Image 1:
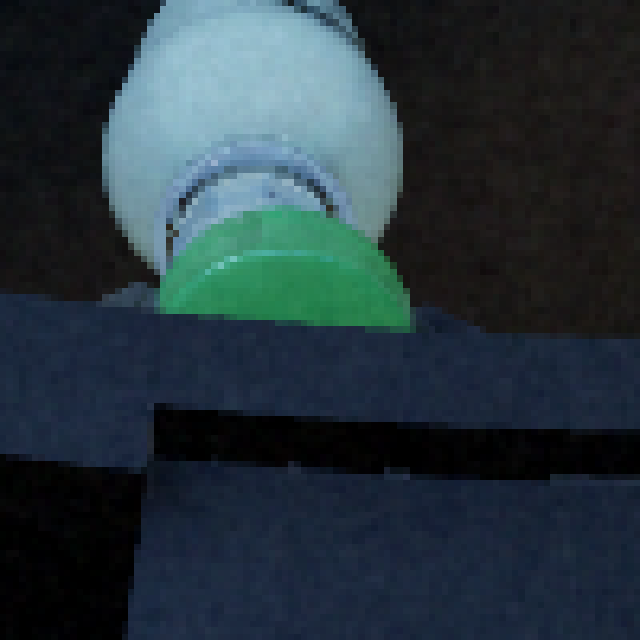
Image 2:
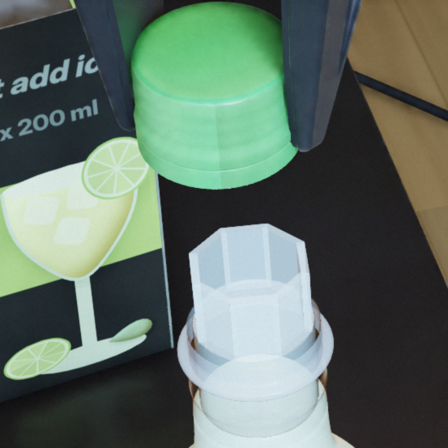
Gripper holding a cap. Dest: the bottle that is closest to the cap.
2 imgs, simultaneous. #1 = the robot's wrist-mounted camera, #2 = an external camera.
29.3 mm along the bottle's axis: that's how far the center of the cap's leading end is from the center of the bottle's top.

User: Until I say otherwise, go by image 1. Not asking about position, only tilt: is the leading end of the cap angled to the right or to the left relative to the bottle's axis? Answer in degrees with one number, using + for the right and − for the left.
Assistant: 1
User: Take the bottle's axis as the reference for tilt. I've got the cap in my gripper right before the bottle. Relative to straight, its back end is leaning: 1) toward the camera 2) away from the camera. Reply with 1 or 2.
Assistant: 1
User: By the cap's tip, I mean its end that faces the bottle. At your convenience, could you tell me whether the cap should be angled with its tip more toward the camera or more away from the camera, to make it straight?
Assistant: Toward
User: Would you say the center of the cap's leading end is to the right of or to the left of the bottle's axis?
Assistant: right
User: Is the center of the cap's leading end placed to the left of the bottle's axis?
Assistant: no
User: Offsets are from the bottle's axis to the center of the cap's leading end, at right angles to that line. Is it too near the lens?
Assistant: Yes
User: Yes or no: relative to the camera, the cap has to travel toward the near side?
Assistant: No
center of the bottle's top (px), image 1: (257, 280)
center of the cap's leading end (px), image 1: (281, 329)
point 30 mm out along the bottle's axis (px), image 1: (260, 362)
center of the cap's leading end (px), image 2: (220, 134)
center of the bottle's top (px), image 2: (248, 263)
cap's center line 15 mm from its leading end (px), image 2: (214, 57)
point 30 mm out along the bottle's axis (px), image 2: (236, 117)
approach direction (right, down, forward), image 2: [0.03, 0.74, 0.68]
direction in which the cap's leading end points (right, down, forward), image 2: [0.02, 0.70, 0.71]
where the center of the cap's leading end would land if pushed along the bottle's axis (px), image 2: (233, 276)
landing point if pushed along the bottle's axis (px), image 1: (274, 253)
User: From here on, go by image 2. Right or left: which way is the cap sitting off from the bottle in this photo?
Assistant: left
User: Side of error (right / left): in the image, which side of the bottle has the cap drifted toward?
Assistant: Left
